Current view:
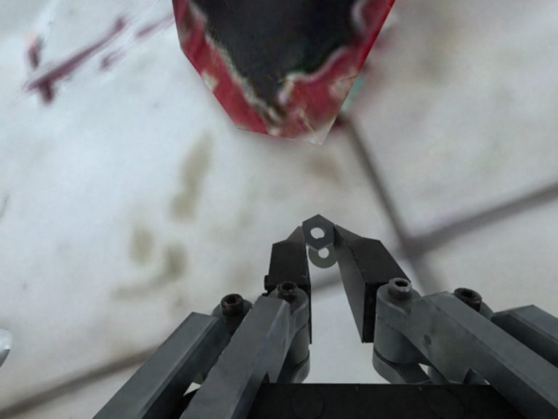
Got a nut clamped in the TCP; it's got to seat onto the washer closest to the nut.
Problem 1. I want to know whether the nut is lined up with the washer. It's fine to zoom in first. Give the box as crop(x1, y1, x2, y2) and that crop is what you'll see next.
crop(270, 190, 390, 310)
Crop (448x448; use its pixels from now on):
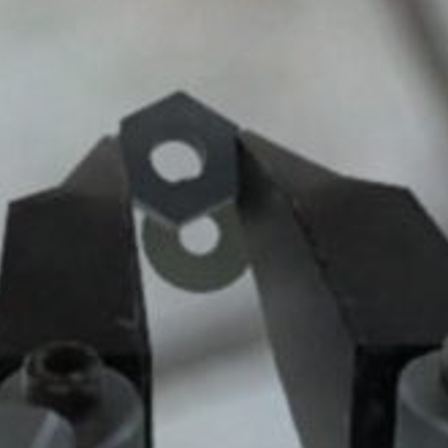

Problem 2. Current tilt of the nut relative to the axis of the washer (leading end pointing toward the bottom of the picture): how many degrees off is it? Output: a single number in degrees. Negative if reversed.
+9

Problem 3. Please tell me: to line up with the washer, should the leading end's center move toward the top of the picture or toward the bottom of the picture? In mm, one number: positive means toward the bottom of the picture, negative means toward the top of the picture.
+8.7

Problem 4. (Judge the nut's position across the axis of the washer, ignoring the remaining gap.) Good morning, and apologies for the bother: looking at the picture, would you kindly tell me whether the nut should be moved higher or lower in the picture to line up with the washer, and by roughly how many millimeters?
Lower, by 8.7 mm

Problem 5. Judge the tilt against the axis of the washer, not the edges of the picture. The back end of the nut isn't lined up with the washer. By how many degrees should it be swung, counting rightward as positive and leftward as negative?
-8°

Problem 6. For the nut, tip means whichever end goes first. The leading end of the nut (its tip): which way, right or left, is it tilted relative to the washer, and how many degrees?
Left, 8°

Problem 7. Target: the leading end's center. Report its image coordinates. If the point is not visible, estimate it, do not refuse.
(174, 167)

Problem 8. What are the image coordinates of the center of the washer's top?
(198, 234)

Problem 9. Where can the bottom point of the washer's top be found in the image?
(200, 293)

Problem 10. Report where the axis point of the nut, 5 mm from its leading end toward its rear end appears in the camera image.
(177, 159)

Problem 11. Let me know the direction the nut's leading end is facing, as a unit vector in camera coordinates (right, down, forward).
[0.06, 0.30, 0.95]

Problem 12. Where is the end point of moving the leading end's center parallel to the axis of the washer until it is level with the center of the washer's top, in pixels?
(177, 171)

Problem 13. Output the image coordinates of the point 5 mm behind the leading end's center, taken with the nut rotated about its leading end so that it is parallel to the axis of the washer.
(171, 165)

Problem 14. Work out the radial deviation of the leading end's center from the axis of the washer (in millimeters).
9.2
